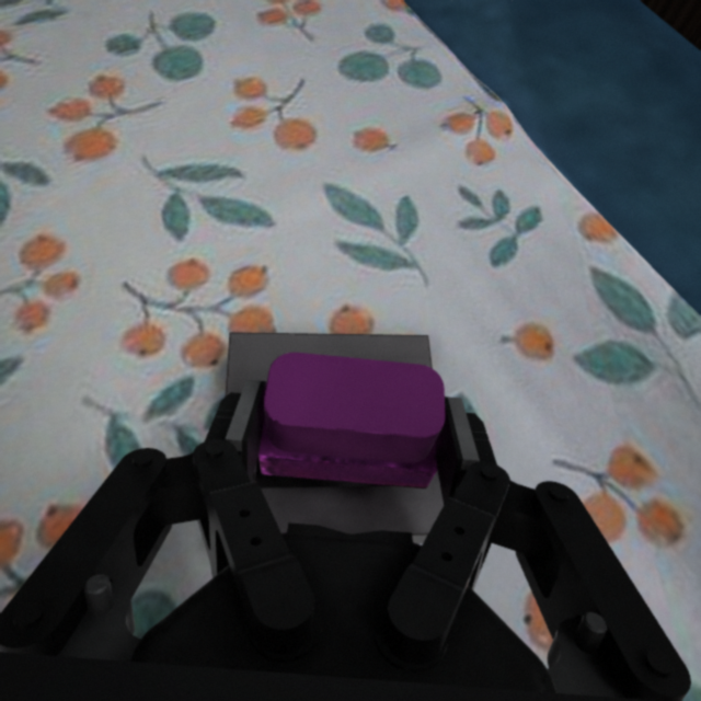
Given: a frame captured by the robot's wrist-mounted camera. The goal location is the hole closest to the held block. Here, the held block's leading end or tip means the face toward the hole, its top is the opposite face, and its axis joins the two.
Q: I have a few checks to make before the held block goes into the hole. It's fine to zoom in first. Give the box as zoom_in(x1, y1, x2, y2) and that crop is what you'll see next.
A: zoom_in(150, 290, 520, 660)
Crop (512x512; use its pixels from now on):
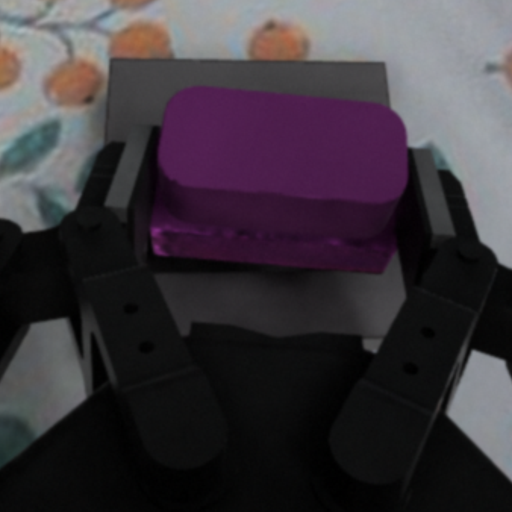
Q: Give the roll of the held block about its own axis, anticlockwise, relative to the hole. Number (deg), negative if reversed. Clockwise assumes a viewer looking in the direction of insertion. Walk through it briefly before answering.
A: Across its leading end, its midline runs from (161, 200) to (383, 221)
Matched to the hole, that would run from (160, 212) to (382, 209)
So it's rolled about 7° clockwise
So: -7
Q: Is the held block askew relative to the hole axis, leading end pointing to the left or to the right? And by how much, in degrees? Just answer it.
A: Right, 3°
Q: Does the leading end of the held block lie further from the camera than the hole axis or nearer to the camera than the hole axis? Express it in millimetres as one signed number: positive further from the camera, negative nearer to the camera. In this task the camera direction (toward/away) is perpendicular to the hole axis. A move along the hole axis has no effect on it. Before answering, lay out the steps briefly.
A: Leading end at (272, 210), hole at (256, 214)
Gap along the axis ≈ 13.9 mm
Pushed straight in, it lands at (268, 224)
Its miss has a component of 6.0 px nearer to the camera
Scale that way ≈ 3.19 px/mm
Offset = 6.0 / 3.19 = 1.9 mm
So: -1.9
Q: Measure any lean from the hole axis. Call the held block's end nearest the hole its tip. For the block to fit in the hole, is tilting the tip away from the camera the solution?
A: Yes
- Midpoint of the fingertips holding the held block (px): (279, 168)
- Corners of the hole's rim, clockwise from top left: (148, 161), (358, 161), (368, 270), (143, 273)
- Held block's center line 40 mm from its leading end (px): (284, 144)
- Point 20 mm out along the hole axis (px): (261, 193)
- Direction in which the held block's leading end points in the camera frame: [-0.08, 0.54, 0.84]
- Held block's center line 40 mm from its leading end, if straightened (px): (289, 160)
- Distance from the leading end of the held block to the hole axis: 4.7 mm
